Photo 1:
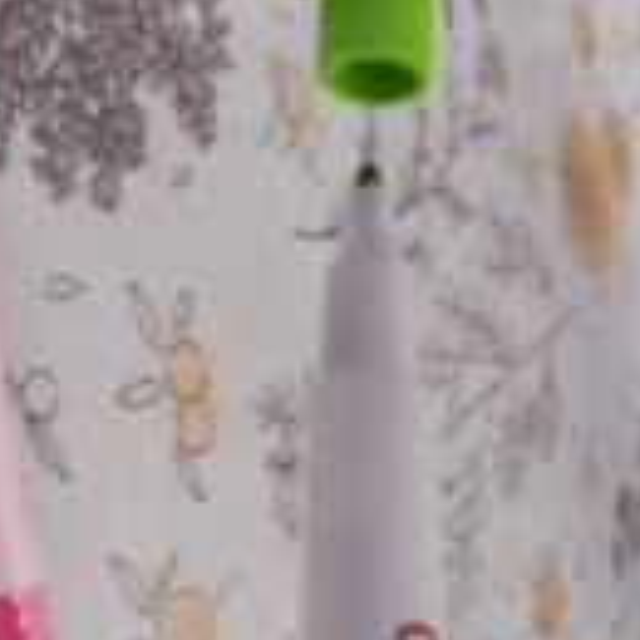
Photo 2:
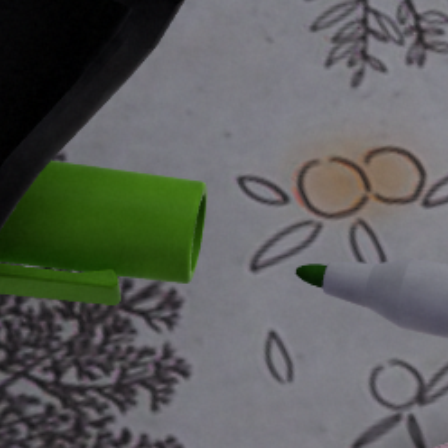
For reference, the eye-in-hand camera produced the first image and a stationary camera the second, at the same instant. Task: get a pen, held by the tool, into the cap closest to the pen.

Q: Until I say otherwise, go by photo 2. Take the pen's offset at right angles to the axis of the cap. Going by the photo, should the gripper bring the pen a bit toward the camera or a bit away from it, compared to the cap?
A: A bit away from the camera, 5.3 mm.
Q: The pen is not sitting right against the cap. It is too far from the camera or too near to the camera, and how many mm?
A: Too near to the camera, by 5.3 mm.
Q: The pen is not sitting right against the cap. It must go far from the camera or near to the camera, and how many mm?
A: Far from the camera, by 5.3 mm.
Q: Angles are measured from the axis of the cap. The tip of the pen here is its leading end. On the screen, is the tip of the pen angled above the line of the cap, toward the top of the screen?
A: Yes
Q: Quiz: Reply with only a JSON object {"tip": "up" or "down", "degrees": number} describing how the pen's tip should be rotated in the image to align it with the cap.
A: {"tip": "down", "degrees": 4}
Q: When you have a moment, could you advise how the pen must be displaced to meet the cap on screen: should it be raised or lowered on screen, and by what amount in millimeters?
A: Raised, 2.6 mm
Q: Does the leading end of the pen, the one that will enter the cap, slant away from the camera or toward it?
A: away
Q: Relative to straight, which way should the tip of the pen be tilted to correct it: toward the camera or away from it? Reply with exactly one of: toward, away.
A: toward
